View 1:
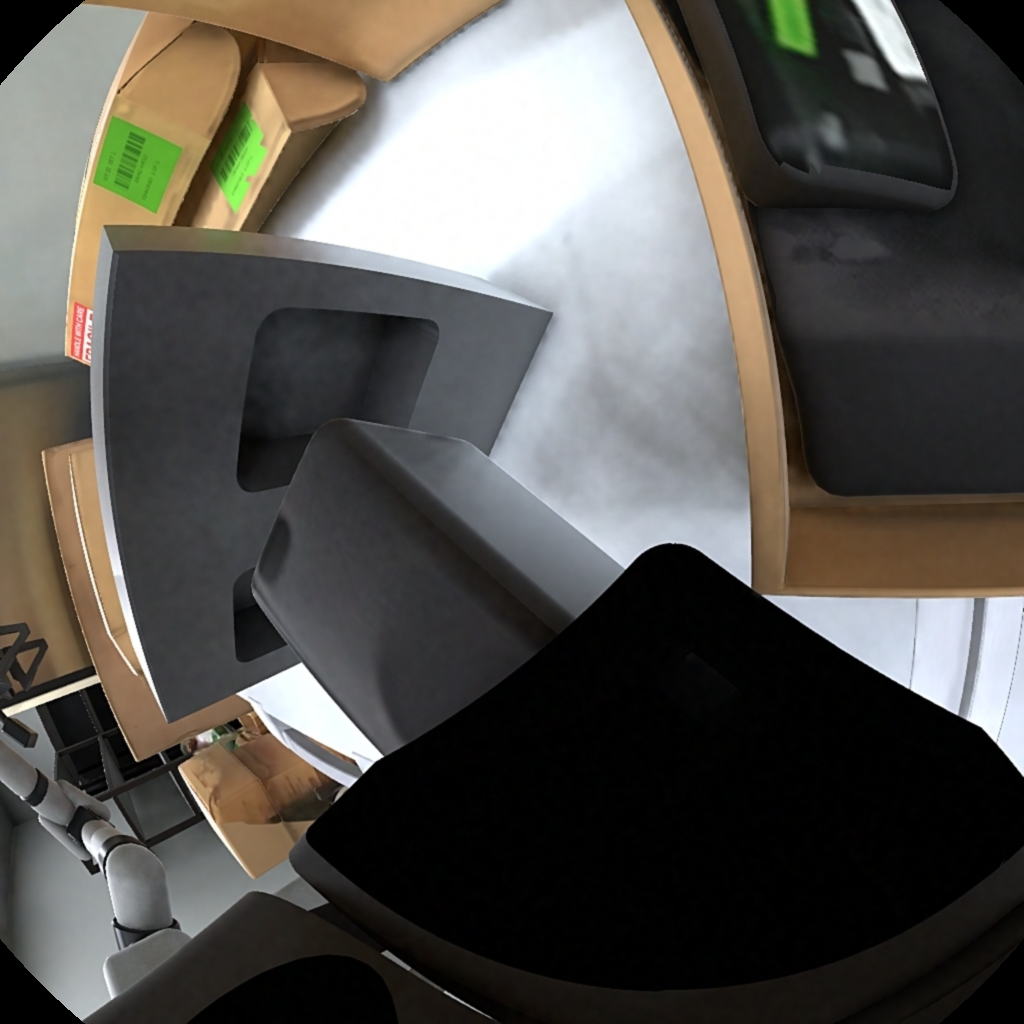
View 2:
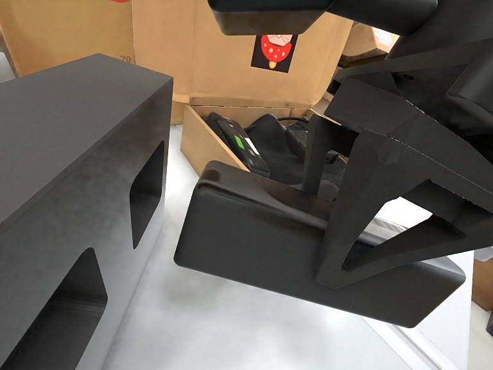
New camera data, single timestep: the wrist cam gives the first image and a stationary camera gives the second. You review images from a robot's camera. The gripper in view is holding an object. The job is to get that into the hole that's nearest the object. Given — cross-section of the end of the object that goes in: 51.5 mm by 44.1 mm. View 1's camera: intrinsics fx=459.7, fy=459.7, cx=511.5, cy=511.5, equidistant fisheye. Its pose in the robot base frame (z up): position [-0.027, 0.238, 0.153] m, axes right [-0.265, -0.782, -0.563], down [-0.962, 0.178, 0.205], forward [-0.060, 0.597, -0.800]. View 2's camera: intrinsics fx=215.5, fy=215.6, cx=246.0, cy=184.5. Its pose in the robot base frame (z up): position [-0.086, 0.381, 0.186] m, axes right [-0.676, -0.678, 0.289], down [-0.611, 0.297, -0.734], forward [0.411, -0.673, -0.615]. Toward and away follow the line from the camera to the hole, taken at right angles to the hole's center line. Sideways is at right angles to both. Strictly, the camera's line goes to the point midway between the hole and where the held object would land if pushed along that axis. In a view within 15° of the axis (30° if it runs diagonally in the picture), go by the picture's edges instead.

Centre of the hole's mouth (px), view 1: (341, 401)
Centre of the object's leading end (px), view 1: (358, 504)
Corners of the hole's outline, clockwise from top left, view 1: (261, 306), (445, 321), (396, 463), (234, 497)
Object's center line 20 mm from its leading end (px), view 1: (416, 562)
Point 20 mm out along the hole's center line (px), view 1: (385, 439)
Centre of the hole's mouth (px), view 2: (149, 194)
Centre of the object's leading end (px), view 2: (190, 207)
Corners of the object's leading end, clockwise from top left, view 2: (207, 158), (188, 220), (170, 265), (193, 187)
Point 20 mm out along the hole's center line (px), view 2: (182, 202)
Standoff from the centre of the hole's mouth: 27.0 mm
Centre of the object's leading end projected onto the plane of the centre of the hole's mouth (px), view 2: (141, 196)
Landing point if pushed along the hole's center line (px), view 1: (301, 443)
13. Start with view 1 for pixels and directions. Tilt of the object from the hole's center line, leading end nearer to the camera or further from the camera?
Nearer
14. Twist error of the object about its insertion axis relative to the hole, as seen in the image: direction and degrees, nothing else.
clockwise 15°
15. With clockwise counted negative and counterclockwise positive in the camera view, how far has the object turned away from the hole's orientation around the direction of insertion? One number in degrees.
-15°
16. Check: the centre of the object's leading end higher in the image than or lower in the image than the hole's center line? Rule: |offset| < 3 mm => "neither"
Lower
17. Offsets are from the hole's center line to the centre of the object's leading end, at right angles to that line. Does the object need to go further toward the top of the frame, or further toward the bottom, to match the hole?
Further toward the top
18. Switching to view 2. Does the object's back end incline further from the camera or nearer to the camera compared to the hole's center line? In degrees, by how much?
Further, 1°
